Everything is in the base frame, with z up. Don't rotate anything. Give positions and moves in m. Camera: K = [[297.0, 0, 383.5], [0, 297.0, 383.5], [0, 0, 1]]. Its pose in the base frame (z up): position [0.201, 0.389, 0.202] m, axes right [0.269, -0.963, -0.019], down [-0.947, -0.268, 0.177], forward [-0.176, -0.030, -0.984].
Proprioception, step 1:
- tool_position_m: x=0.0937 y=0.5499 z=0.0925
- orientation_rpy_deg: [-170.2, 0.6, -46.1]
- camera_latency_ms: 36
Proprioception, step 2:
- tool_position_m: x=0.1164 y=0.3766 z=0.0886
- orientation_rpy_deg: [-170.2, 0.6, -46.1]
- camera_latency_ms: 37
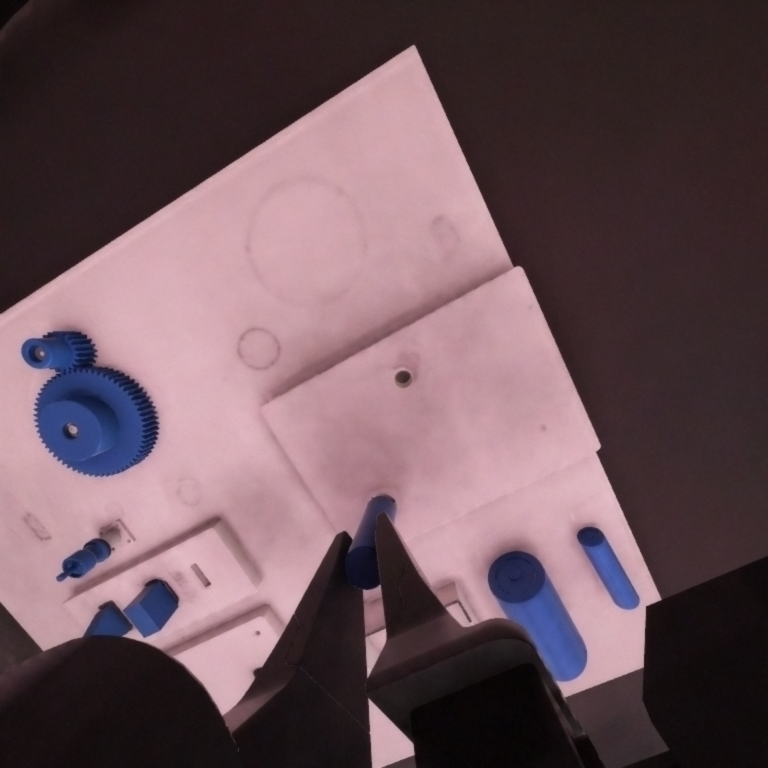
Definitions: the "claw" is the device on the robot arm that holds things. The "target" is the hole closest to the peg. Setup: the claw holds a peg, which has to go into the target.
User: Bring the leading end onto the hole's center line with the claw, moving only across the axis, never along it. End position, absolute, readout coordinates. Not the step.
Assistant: x=0.1128 y=0.3754 z=0.0886
